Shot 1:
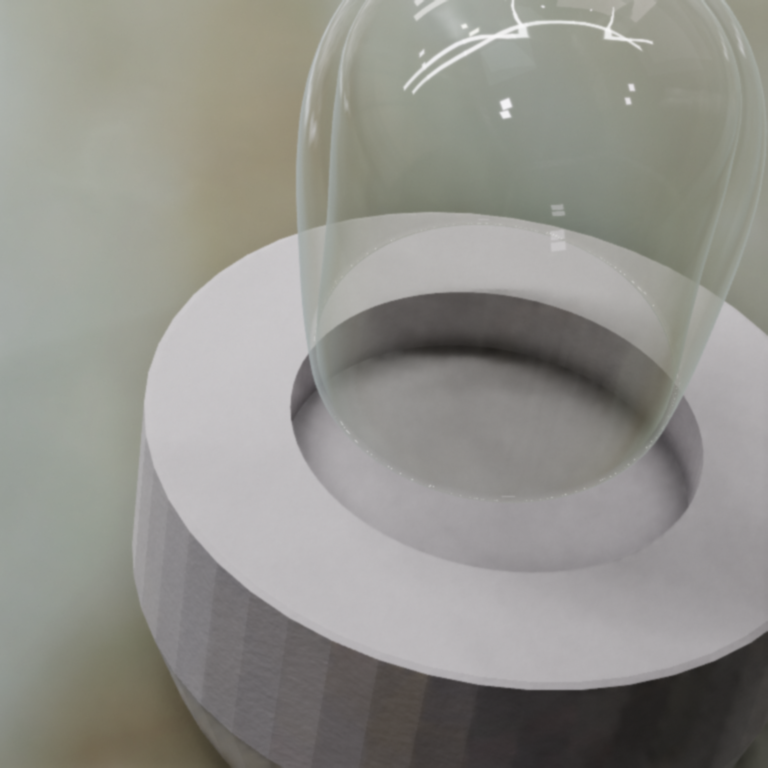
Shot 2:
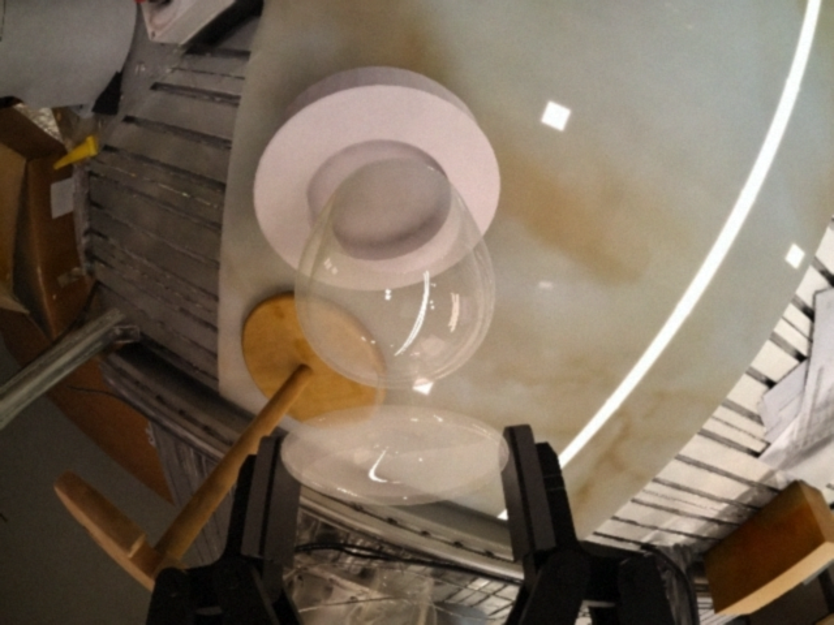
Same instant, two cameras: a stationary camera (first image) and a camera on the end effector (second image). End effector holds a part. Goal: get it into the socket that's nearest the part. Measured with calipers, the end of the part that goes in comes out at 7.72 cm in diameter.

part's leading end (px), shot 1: (494, 356)
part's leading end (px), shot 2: (396, 220)
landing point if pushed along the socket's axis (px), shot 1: (487, 391)
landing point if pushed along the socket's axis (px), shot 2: (394, 210)
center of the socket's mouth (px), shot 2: (378, 206)
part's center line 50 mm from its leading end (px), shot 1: (524, 176)
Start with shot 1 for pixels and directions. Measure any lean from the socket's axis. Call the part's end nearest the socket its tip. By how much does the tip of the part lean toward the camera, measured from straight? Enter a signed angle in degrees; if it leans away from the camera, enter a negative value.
-9.6°
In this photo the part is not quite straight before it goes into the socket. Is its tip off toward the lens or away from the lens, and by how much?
Away from the lens, 9.6°
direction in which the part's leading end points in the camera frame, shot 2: [-0.04, -0.69, 0.73]
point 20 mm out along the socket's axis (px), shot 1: (514, 345)
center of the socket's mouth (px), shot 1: (497, 423)
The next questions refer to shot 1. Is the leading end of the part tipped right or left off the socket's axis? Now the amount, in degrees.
right, 1.3°
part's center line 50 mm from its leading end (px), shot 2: (395, 277)
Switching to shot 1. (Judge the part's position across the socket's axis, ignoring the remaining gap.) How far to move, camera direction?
8.9 mm toward the camera.
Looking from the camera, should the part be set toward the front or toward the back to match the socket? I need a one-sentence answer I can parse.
It should be set toward the front.
